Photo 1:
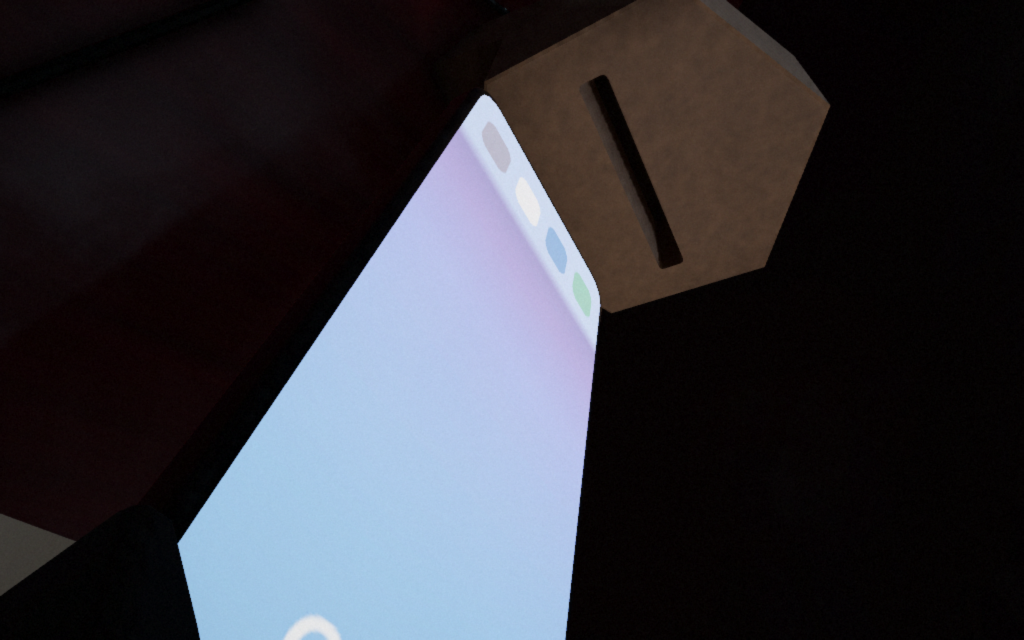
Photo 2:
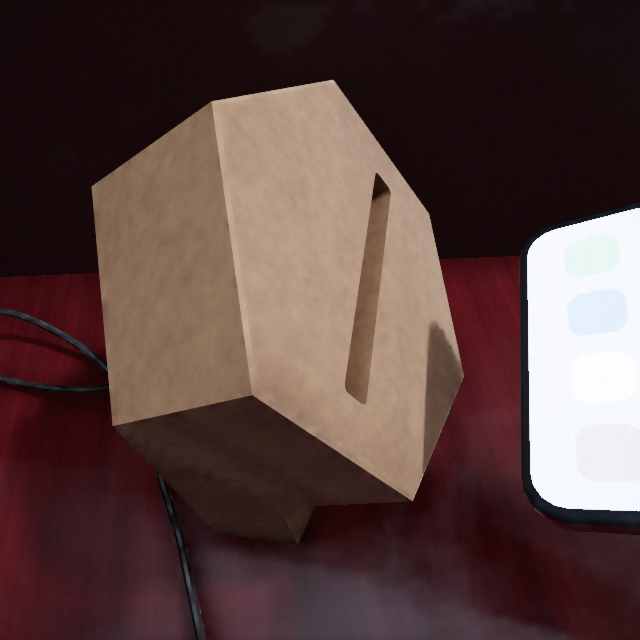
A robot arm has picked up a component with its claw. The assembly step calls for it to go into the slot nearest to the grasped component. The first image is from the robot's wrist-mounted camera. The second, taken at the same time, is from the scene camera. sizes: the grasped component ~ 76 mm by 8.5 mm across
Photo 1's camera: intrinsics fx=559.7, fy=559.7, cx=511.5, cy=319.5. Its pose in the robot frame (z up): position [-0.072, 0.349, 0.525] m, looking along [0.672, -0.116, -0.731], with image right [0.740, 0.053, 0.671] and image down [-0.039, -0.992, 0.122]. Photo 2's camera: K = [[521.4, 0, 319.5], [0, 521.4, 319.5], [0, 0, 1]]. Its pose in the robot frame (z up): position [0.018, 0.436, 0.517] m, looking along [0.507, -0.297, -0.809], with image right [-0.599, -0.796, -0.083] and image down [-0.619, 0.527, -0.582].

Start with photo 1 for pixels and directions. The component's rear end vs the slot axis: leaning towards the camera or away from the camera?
towards
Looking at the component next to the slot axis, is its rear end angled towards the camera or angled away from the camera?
towards
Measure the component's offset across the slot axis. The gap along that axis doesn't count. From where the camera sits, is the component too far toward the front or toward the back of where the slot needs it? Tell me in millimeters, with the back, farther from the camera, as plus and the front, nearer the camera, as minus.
-10.6 mm
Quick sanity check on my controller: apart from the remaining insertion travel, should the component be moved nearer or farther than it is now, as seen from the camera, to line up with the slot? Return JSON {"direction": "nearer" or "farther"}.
{"direction": "farther"}
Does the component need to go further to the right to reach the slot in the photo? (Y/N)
Y
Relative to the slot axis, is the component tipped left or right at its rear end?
left
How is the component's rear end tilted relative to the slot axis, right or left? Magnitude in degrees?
left, 3 degrees
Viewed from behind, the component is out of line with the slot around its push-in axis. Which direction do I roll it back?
Clockwise
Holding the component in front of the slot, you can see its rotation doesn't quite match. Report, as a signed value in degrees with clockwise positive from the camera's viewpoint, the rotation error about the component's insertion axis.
-2 degrees
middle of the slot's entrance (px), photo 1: x=636, y=183
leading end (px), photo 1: x=538, y=202
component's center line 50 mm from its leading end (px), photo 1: x=506, y=306
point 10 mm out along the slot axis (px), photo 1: x=637, y=198
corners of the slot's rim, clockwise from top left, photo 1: x=577, y=86, x=605, y=72, x=684, y=262, x=660, y=269
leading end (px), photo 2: x=523, y=361
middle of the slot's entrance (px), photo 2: x=371, y=273
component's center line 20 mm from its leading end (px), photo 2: x=616, y=350
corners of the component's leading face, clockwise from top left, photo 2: x=517, y=244, x=527, y=262, x=531, y=509, x=518, y=497
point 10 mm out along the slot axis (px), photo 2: x=403, y=262
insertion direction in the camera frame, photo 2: [-0.79, 0.24, 0.56]
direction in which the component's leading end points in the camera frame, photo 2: [-0.79, 0.17, 0.58]
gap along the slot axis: 31.9 mm
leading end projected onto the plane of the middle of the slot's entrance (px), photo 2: x=407, y=384
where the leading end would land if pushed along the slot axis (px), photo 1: x=547, y=153
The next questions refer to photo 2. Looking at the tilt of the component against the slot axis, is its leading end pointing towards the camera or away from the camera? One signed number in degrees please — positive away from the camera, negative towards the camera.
1
